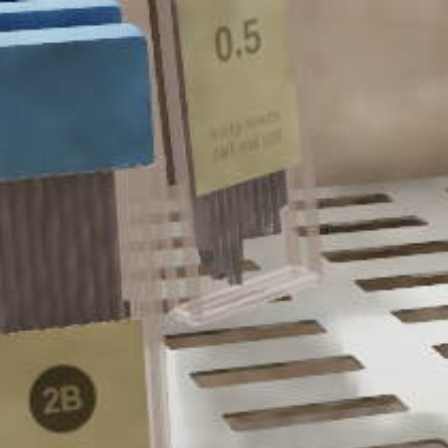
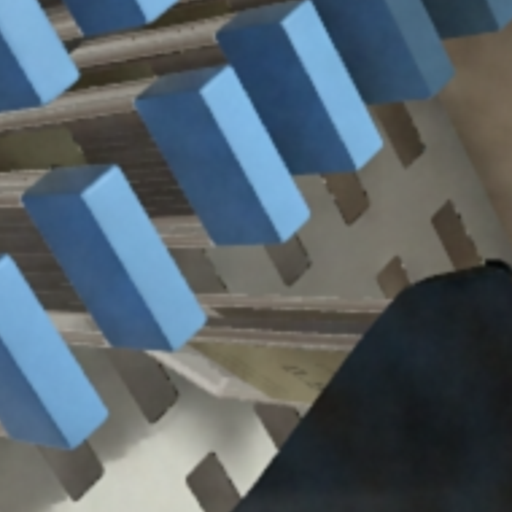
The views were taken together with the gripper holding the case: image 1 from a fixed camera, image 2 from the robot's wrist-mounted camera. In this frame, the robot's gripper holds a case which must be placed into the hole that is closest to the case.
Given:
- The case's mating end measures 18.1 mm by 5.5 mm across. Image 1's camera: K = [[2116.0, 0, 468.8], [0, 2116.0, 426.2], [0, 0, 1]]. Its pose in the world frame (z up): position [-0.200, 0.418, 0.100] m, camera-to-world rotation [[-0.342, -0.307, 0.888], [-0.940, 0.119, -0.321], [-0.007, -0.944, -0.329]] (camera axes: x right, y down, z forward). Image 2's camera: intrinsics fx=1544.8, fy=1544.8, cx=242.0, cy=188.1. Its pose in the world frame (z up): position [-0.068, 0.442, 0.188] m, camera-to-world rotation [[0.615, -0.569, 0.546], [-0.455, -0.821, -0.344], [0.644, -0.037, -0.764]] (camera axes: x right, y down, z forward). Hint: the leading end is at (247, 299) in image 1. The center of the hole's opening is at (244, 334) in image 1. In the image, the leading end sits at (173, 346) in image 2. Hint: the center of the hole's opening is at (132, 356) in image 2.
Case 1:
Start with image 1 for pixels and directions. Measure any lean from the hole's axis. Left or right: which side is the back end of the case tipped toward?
Left

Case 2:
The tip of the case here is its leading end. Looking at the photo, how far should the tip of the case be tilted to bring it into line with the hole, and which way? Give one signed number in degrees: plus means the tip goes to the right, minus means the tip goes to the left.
-3°

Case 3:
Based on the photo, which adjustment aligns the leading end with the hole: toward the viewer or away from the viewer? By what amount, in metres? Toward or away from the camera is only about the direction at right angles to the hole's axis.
toward, 0.0044 m

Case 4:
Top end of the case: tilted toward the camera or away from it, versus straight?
Toward

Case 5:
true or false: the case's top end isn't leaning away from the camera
true

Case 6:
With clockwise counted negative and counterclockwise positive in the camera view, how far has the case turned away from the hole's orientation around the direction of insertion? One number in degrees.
+23°

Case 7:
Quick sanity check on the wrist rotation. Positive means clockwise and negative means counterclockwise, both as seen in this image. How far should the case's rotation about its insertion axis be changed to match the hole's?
23°
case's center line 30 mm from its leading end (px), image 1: (221, 30)
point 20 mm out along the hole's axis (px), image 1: (235, 152)
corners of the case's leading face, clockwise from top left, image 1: (166, 317), (295, 271), (326, 282), (196, 330)
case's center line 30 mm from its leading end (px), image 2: (319, 356)
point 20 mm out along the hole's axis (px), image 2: (236, 364)
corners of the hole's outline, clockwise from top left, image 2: (80, 314), (113, 284), (181, 397), (151, 428)
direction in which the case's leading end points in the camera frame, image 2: [-0.56, 0.05, 0.83]
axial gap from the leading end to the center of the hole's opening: 0.0026 m
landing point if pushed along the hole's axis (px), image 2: (160, 345)
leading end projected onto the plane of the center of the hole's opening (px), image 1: (248, 322)
